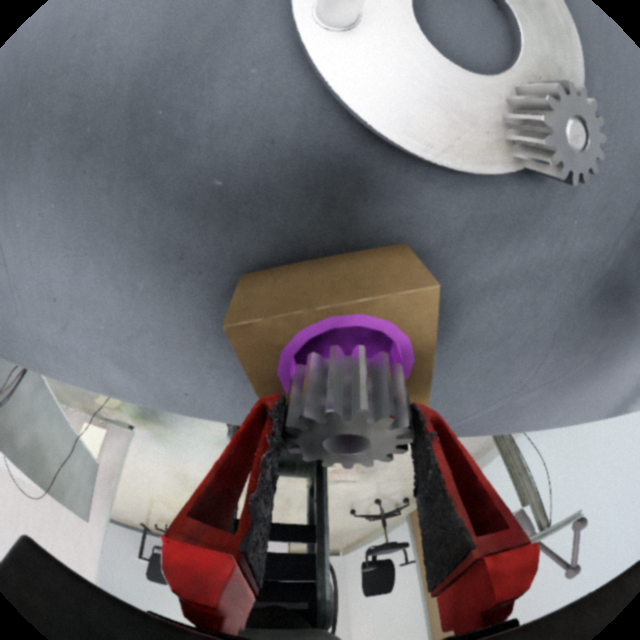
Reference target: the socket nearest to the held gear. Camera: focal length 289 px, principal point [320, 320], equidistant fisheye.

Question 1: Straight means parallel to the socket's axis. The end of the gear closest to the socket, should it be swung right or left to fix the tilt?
It should be swung left.
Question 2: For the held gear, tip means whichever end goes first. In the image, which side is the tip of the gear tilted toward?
Right
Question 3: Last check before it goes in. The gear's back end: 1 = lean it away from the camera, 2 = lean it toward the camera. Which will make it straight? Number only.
2
